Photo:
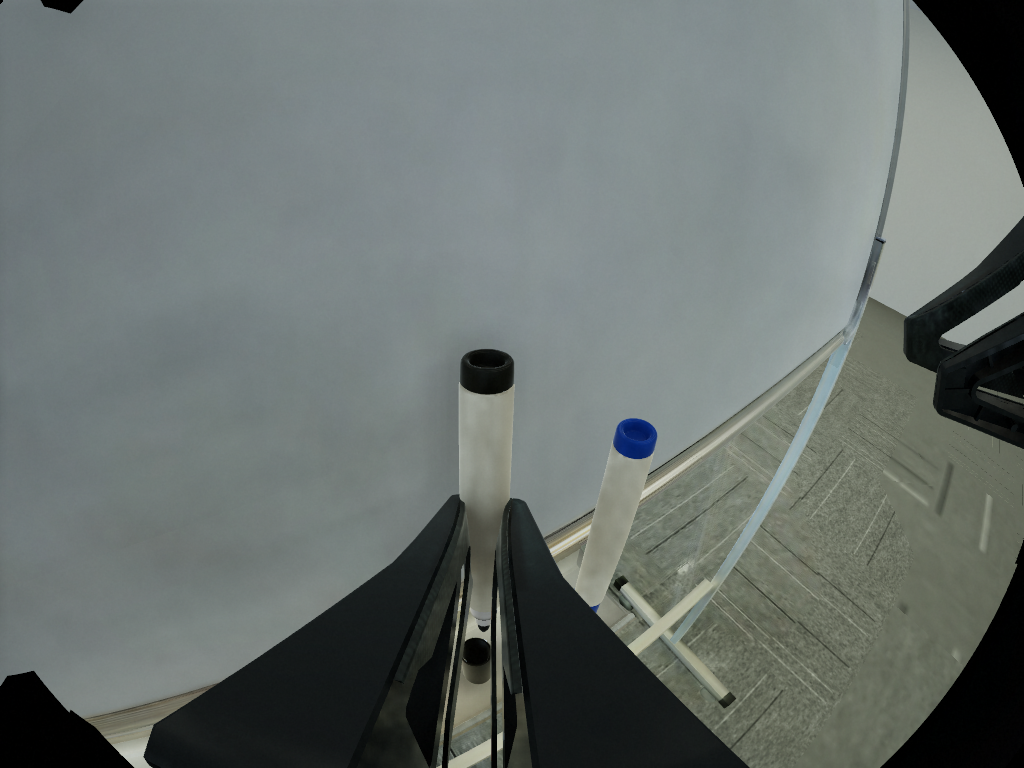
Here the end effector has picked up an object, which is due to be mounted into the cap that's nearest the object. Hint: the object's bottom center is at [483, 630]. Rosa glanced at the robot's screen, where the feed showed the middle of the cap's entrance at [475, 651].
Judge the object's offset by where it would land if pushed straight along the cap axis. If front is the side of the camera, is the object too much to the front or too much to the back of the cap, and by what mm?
Too much to the back, 6.6 mm.
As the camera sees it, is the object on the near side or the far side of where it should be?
the far side
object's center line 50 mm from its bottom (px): [484, 531]
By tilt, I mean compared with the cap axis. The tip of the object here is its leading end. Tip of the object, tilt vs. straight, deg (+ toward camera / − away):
5.8°
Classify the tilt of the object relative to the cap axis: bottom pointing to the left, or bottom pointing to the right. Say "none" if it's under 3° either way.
none
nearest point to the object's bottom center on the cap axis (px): [475, 648]
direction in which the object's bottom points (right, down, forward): [-0.05, 0.88, 0.48]
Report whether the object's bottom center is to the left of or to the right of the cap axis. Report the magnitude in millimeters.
right, 2.9 mm
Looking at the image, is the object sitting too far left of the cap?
No
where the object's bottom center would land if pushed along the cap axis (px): [483, 633]
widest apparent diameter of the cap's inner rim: 28 px
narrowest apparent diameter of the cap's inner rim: 24 px
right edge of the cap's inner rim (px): [489, 650]
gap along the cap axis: 2.6 mm
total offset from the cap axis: 7.2 mm
